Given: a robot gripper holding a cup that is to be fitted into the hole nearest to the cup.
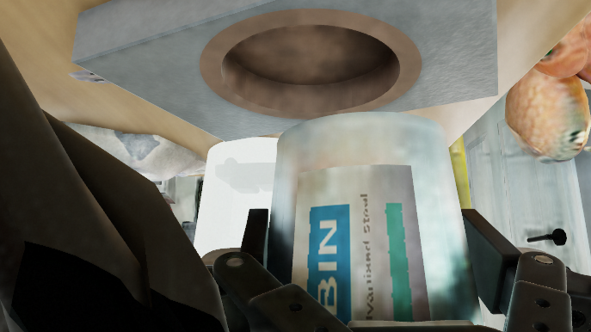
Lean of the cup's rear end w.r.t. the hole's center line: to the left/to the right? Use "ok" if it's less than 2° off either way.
ok

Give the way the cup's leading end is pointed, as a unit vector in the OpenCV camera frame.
[-0.01, -0.98, 0.22]

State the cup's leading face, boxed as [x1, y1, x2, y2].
[276, 110, 445, 163]

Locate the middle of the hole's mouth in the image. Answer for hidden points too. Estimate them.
x=310, y=77

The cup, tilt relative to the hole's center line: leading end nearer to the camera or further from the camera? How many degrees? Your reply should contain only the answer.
2° nearer

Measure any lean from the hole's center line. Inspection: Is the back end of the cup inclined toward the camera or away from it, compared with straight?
The back end is inclined 2° away from the camera.

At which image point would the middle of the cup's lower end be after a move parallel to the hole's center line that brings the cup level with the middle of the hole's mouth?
x=357, y=88

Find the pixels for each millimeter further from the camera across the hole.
1.3

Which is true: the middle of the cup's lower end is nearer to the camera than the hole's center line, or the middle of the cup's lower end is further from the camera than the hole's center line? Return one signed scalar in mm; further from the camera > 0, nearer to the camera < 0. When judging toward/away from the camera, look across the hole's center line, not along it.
10

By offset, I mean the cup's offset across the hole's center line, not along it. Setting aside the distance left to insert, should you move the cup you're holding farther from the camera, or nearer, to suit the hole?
Nearer

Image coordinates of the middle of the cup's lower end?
x=359, y=142

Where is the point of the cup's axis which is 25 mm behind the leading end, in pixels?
x=362, y=205

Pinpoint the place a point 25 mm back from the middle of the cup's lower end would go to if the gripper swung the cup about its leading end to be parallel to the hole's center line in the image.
x=361, y=204
